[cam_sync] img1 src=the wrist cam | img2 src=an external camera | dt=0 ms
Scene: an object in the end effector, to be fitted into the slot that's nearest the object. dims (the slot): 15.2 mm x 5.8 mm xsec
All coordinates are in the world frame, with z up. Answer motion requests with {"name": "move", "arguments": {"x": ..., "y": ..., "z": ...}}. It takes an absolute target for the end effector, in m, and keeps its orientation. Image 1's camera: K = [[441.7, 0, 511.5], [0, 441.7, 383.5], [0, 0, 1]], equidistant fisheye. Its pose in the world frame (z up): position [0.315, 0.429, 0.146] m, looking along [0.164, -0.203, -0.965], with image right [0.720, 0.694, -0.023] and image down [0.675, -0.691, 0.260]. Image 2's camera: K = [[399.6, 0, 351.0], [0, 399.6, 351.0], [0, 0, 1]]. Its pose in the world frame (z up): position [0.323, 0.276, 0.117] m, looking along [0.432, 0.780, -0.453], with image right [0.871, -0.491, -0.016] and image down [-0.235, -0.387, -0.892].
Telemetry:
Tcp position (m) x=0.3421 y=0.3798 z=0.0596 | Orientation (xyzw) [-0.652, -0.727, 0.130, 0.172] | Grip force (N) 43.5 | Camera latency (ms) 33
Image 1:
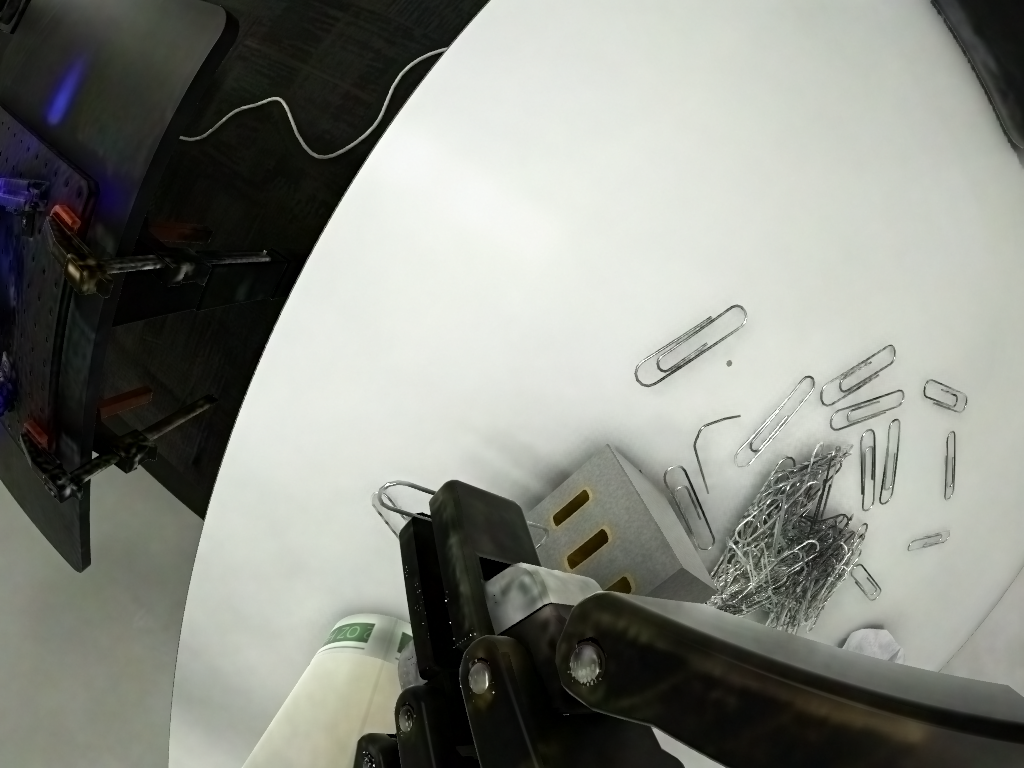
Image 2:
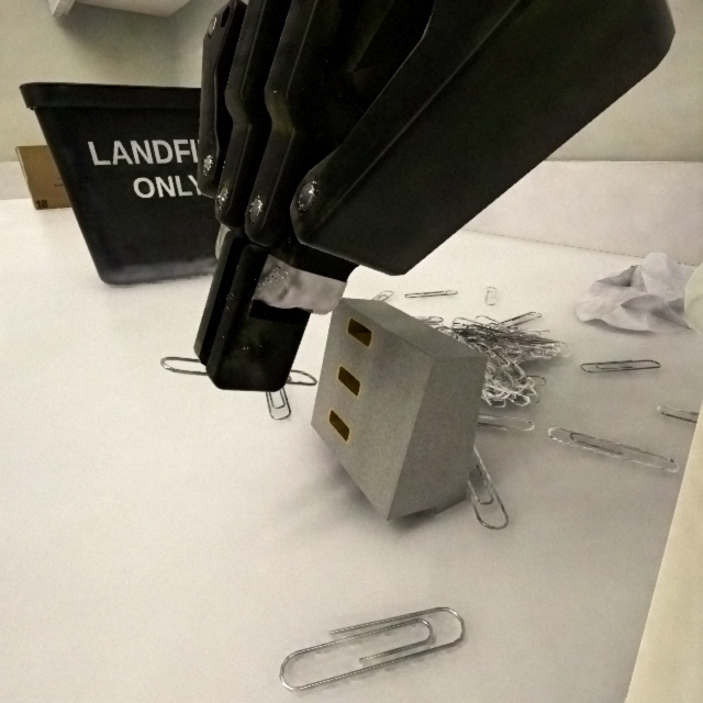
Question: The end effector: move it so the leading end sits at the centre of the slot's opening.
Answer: {"name": "move", "arguments": {"x": 0.3568, "y": 0.3832, "z": 0.0527}}
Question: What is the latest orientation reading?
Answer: [-0.652, -0.727, 0.130, 0.172]
